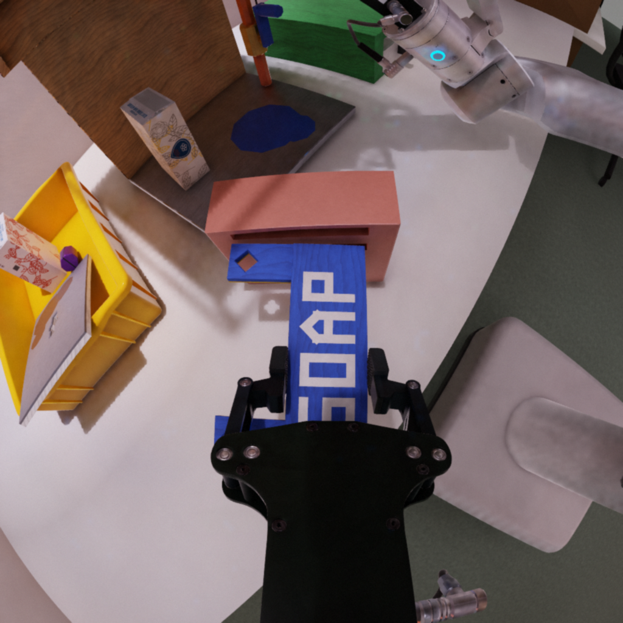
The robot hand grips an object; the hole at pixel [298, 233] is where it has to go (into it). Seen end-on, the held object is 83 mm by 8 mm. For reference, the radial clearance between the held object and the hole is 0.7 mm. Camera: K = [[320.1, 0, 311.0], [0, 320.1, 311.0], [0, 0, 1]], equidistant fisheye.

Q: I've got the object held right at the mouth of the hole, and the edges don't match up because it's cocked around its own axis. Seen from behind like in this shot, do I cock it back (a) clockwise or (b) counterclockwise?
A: b
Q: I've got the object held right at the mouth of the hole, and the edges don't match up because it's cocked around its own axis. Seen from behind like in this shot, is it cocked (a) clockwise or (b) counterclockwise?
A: a
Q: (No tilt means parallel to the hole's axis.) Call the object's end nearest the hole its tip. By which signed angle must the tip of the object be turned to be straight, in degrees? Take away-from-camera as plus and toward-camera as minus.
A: -2°
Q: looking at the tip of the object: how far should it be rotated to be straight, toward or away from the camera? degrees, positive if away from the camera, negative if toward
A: -2°
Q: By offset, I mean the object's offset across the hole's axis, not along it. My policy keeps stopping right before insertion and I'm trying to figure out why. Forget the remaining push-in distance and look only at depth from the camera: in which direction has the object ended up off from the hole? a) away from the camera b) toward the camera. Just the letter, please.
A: a
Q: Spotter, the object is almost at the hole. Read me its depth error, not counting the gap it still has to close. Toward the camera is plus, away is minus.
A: -10.0 mm
